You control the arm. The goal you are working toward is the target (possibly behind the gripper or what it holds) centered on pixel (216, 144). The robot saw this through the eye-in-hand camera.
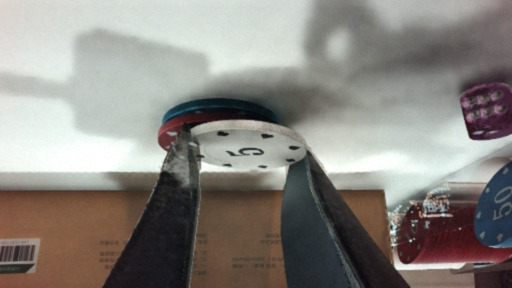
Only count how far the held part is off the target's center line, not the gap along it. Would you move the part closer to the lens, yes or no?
No
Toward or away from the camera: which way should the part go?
Away from the camera
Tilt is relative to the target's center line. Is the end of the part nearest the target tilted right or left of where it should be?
right
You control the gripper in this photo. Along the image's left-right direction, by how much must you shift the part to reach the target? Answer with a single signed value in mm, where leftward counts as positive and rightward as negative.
+9.4 mm
